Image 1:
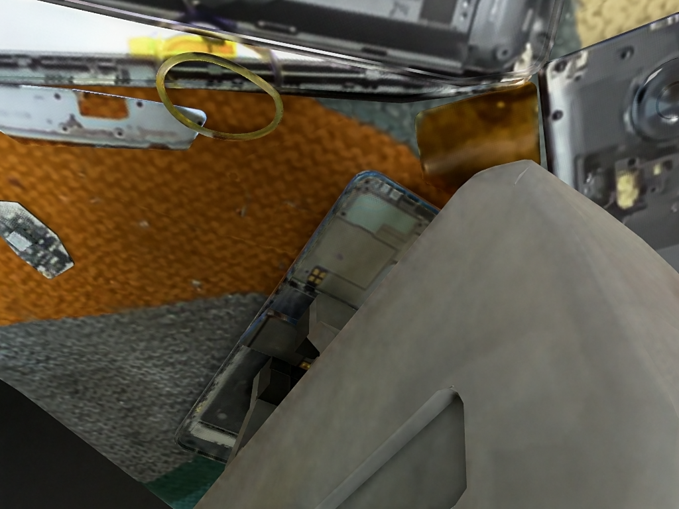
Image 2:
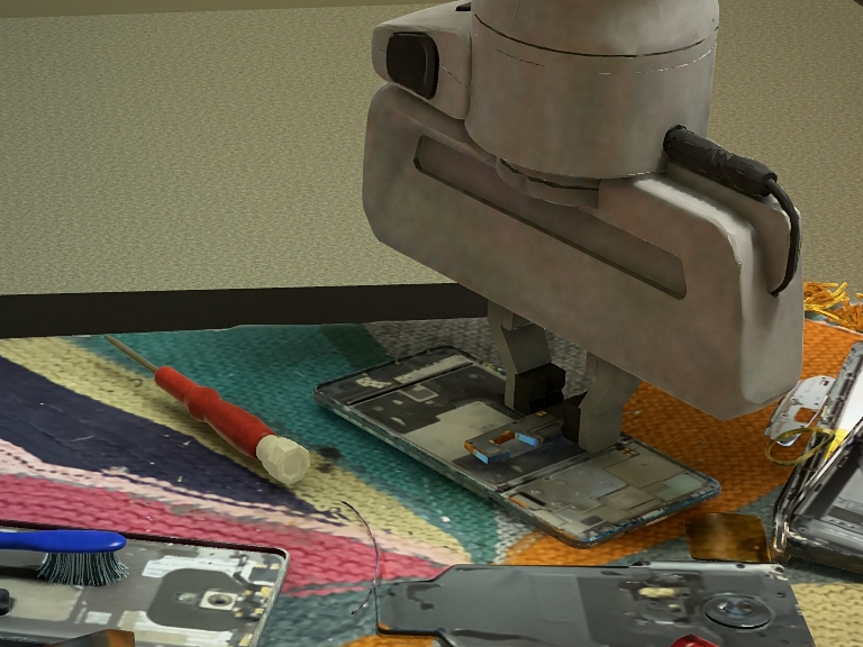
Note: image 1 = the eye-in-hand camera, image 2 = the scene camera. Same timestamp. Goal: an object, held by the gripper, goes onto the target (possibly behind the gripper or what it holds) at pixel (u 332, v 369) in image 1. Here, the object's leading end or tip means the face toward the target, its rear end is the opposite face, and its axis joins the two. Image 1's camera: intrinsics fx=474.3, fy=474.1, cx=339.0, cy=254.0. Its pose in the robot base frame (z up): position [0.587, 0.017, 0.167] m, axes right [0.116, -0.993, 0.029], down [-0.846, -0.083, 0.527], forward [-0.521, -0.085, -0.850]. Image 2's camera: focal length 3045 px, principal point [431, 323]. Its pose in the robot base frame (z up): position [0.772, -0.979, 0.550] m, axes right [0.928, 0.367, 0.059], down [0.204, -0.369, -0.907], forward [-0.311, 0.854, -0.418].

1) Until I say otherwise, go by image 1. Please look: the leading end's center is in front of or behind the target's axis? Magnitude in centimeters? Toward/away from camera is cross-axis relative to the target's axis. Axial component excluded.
In front, 1.02 cm
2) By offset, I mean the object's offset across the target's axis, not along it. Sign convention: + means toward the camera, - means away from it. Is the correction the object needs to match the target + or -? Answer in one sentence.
The correction is -.
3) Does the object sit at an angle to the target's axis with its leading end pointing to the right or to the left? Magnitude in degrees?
Left, 1°
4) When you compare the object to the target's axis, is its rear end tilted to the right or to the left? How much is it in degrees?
Right, 1°
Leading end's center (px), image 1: [330, 356]
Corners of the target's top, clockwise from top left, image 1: [365, 164], [542, 276], [312, 495], [164, 444]
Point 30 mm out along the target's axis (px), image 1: [333, 433]
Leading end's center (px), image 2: [539, 431]
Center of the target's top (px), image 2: [512, 435]
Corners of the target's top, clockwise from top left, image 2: [304, 387], [450, 339], [729, 486], [581, 545]
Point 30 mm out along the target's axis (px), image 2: [517, 364]
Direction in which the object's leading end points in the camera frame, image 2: [-0.04, 0.90, 0.44]
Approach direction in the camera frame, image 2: [-0.06, 0.91, 0.42]
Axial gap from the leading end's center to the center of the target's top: 0.33 cm
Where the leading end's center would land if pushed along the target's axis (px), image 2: [538, 439]
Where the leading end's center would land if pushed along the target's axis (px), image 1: [330, 350]
